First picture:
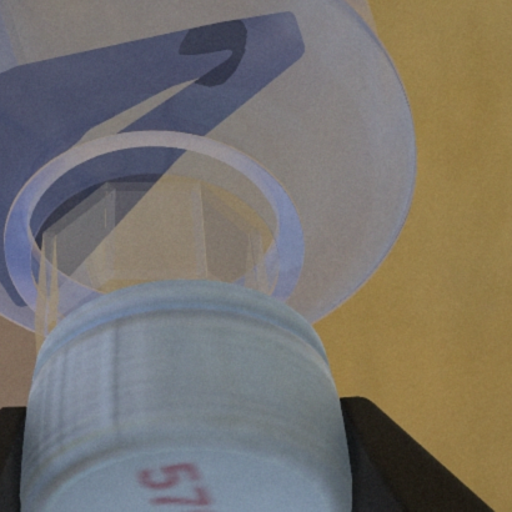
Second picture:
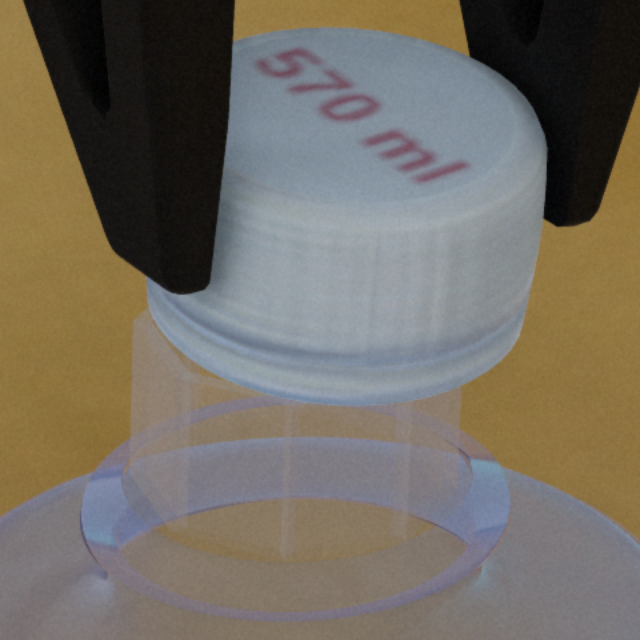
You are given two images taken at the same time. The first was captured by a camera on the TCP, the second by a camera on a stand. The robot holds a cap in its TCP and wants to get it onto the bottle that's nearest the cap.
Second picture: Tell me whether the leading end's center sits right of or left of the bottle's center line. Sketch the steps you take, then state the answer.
Leading end at [335, 305], bottle at [299, 327]
Gap along the axis ≈ 1.9 mm
Pushed straight on, it lands at [334, 325]
Its miss has a component of 35.2 px right
Scale that way ≈ 11.86 px/mm
Offset = 35.2 / 11.86 = 3.0 mm
=> right
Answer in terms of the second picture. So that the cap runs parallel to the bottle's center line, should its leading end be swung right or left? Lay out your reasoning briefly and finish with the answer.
Leading end at [335, 305]
10 mm back along its center line: [343, 204]
If it were straight, that would be at [338, 198]
The difference has a component of 5.0 px right
At about 11.97 px/mm, that's 5.0 / 11.97 = 0.4 mm
Its back end leans asin(0.4 / 10) = 2° that way, so its leading end points left
=> right
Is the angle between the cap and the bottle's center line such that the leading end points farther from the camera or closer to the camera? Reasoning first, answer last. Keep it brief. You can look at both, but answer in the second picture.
Leading end at [335, 305]
10 mm back along its center line: [343, 204]
If it were straight, that would be at [338, 198]
The difference has a component of 4.7 px closer to the camera
At about 5.29 px/mm, that's 4.7 / 5.29 = 0.9 mm
Its back end leans asin(0.9 / 10) = 5° that way, so its leading end points farther from the camera
=> farther
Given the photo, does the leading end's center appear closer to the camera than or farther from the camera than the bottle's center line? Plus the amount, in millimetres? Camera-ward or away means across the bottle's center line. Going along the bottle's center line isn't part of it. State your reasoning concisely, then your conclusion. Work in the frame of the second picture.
The second picture: leading end at [335, 305], bottle at [299, 327]
The first picture: leading end at [181, 372], bottle at [153, 356]
Let g be the gap along the axis, d the offset away from the second picture's camera, and s the offset to the right in the second picture
s ≈ 3.0 mm
In the second picture it looks 1.9 mm out along the axis: 0.89 g + 0.46 d = 1.9
In the first picture it looks 1.9 mm out along the axis: 0.73 g - 0.63 d + 0.27 s = 1.9
Solving: g = 1.9 mm, d = 0.5 mm
=> 0.5 mm farther
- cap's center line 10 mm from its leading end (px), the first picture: [184, 452]
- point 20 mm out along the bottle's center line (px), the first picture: [156, 510]
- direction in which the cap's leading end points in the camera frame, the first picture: [-0.02, -0.67, 0.74]
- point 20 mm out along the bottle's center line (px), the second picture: [305, 113]
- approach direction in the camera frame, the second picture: [-0.02, 0.89, 0.45]
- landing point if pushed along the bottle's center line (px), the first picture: [180, 359]
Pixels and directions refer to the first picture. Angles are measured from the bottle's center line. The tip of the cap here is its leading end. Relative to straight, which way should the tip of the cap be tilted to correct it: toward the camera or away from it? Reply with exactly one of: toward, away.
away
